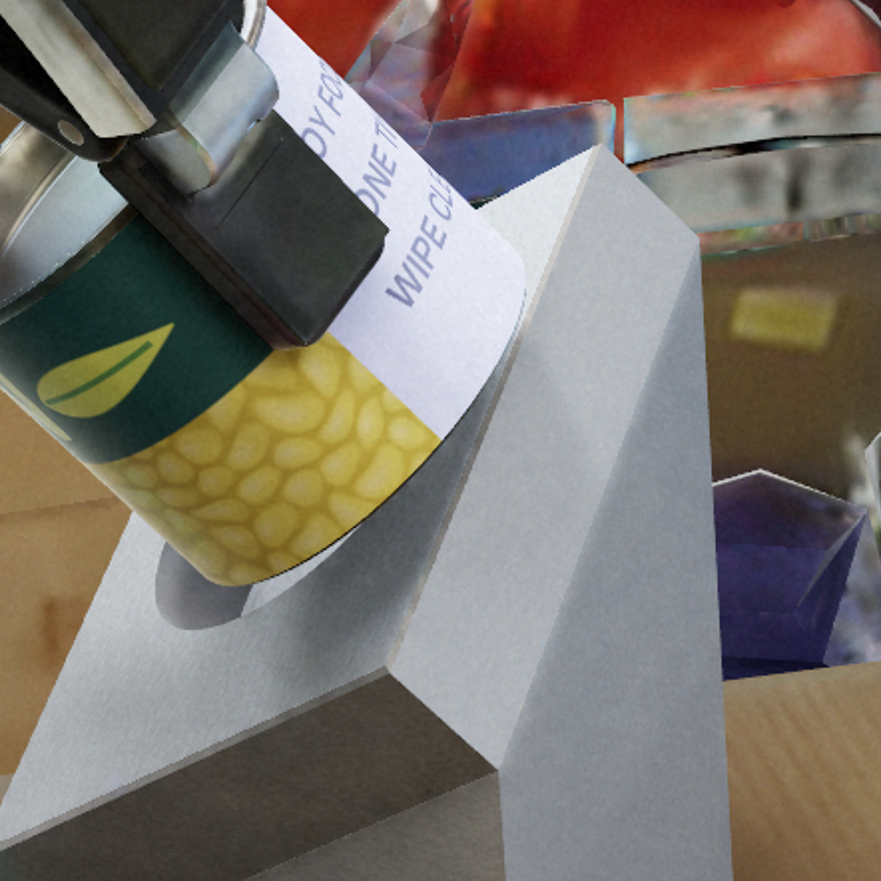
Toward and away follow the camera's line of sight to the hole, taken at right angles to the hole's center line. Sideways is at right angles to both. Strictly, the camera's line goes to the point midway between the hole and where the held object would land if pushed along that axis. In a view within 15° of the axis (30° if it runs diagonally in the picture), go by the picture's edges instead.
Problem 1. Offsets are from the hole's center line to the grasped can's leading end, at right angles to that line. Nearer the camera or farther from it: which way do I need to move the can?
Farther from it.
